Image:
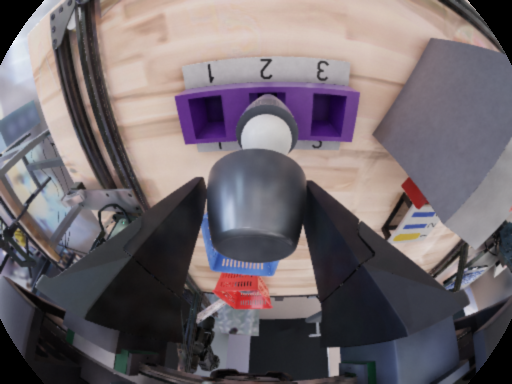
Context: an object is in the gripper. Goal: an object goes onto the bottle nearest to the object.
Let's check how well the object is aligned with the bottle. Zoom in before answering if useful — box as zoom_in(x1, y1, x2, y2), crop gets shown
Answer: zoom_in(150, 120, 340, 310)
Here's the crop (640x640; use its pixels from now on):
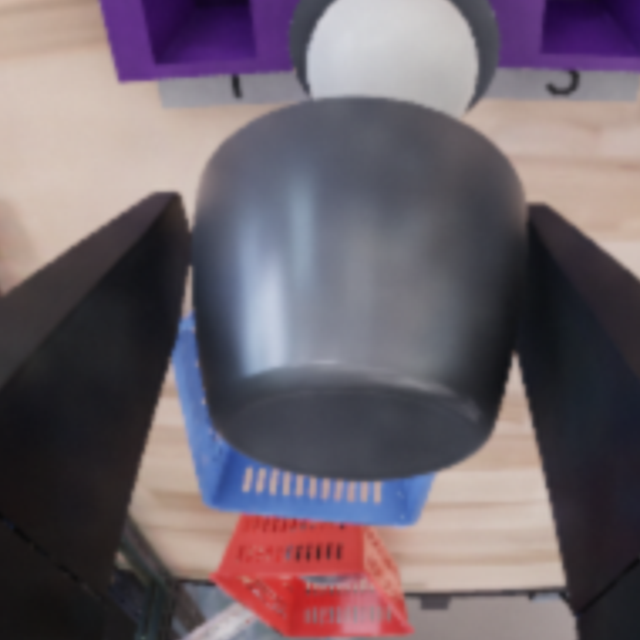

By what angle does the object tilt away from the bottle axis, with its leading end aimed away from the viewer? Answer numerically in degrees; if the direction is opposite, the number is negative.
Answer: -11

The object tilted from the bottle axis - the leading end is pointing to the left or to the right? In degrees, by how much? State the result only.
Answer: left, 1 degree

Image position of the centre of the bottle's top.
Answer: [391, 104]

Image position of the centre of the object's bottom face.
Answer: [360, 224]

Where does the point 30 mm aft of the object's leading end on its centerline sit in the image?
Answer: [352, 431]

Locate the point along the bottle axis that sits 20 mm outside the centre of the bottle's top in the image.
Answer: [391, 168]

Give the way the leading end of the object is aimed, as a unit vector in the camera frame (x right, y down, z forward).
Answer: [0.03, -0.78, 0.63]

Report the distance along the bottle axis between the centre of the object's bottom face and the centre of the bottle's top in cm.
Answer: 3.31 cm

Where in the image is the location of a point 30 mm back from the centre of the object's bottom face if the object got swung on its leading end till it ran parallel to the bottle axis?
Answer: [348, 406]

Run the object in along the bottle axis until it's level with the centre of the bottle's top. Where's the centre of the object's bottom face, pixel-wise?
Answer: [368, 106]
